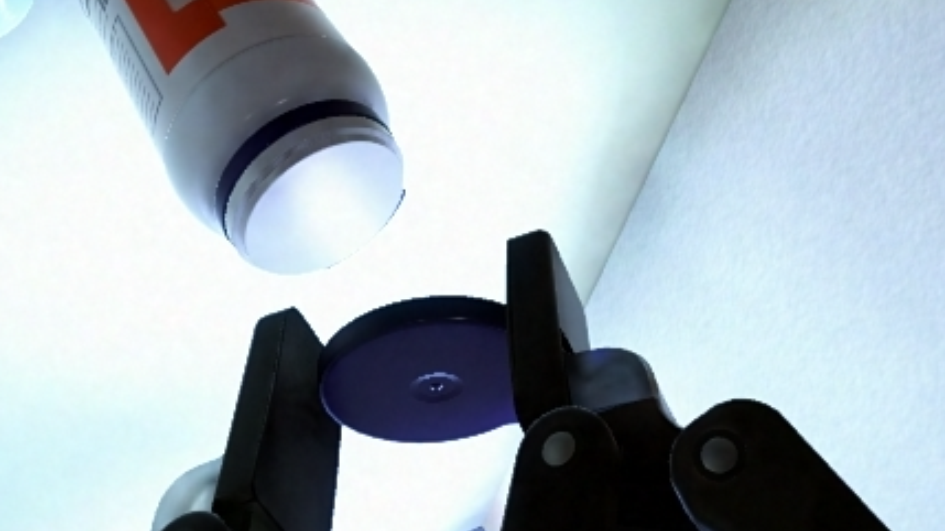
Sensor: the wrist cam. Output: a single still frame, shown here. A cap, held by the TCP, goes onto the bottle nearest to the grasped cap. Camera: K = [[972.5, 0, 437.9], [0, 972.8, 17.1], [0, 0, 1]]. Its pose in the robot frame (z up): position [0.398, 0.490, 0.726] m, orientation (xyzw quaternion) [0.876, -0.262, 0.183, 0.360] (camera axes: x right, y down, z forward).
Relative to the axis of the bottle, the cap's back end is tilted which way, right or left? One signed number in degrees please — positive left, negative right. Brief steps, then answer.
Leading end at (437, 362)
10 mm back along its center line: (441, 419)
If it were straight, that would be at (469, 410)
The difference has a component of 28.0 px left
At about 6.44 px/mm, that's 28.0 / 6.44 = 4.3 mm
Its back end leans asin(4.3 / 10) = 25° that way, so its leading end points right
Answer: +25
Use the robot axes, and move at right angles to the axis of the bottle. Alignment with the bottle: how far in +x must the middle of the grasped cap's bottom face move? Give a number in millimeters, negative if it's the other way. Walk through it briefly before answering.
Move right ≈ -1.6 mm, along [1.00, -0.09, 0.00]
Move away from the camera ≈ 4.0 mm, along [-0.09, -1.00, 0.00]
x: -1.6 × 1.0 + 4.0 × -0.09 = -2.0 mm
Answer: -2.0
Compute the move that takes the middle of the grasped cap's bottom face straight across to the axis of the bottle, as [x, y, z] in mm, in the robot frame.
[-2.0, -3.8, 0.0]
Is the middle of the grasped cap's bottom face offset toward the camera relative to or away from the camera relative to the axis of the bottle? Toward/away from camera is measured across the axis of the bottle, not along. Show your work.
Leading end at (437, 362), bottle at (328, 211)
Gap along the axis ≈ 41.8 mm
Pushed straight on, it lands at (328, 196)
Its miss has a component of 12.4 px toward the camera
Scale that way ≈ 3.14 px/mm
Offset = 12.4 / 3.14 = 3.9 mm
Answer: Toward
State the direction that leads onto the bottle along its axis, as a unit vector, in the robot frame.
[0.00, 0.00, -1.00]
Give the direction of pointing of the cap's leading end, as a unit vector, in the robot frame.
[0.42, -0.15, -0.89]
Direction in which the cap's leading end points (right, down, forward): [-0.07, -0.64, 0.76]
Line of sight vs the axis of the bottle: 53°
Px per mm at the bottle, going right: 5.2
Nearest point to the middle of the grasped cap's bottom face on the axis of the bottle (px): (435, 377)
